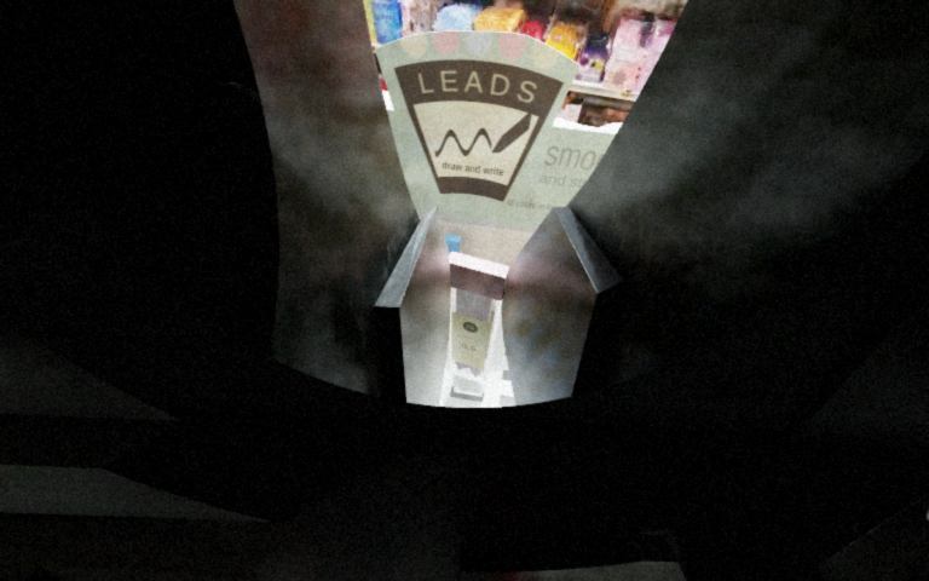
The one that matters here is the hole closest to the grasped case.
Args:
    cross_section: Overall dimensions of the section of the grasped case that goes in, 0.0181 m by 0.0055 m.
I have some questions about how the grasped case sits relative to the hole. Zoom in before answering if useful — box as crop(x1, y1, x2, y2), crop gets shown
crop(400, 280, 530, 410)
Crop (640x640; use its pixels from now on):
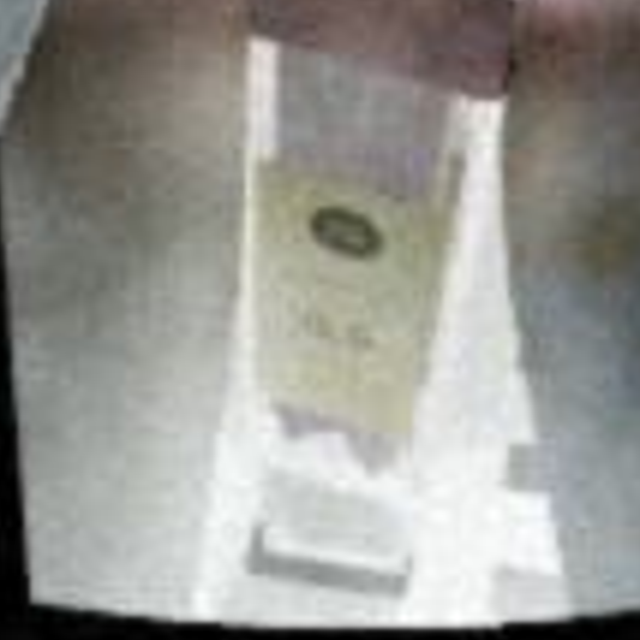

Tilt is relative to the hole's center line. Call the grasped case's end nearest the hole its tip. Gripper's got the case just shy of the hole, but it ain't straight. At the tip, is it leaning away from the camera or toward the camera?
Toward

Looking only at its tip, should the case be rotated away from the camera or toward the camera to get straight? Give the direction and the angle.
Away from the camera, 3°

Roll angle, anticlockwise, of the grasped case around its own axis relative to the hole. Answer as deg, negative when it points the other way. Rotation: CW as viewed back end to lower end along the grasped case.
-9

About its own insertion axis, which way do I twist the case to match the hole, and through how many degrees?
Counterclockwise, through 9 degrees.

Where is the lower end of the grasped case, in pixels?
(333, 462)

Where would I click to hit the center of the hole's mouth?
(329, 560)

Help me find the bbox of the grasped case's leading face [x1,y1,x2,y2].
[232, 407, 434, 519]

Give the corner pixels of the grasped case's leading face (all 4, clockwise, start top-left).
(252, 407), (434, 467), (417, 519), (232, 457)

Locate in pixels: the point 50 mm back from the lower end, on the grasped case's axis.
(361, 154)

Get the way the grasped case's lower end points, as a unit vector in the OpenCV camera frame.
[-0.03, 0.63, 0.78]

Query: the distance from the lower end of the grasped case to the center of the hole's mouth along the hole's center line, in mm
28 mm

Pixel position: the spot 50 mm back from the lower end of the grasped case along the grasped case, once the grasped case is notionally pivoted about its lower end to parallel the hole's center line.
(352, 188)

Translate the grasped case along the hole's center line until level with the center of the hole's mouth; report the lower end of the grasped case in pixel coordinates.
(326, 558)

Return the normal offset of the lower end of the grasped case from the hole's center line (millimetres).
0 mm
